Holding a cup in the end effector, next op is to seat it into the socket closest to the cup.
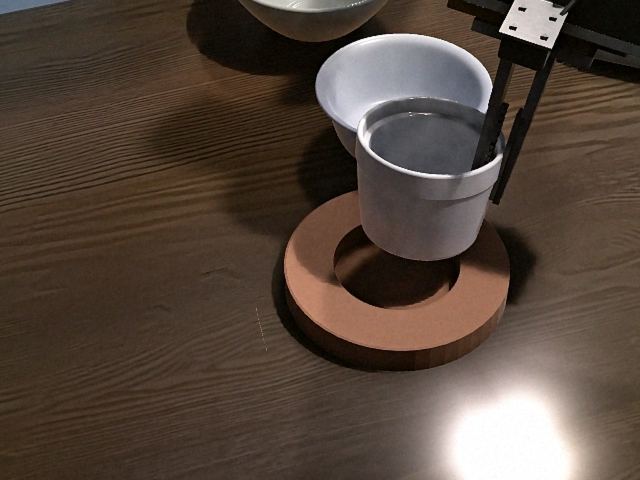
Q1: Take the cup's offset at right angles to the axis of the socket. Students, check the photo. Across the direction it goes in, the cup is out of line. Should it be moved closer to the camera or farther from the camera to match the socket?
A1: Closer
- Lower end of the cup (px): (419, 225)
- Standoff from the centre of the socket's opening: 18 mm
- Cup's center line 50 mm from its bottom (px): (428, 157)

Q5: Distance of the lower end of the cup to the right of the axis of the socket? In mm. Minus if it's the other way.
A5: 12
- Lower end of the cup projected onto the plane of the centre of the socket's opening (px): (417, 246)

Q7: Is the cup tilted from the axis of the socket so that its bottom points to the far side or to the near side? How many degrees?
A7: Near side, 8°

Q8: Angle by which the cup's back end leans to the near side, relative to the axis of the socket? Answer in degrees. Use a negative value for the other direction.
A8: -8
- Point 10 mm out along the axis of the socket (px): (397, 250)
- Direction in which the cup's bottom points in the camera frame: [-0.05, 0.79, 0.62]
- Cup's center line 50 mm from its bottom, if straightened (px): (423, 164)
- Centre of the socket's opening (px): (396, 261)

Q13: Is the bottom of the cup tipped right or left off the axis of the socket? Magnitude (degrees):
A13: Left, 3°
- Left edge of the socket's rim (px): (333, 257)
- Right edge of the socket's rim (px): (460, 266)
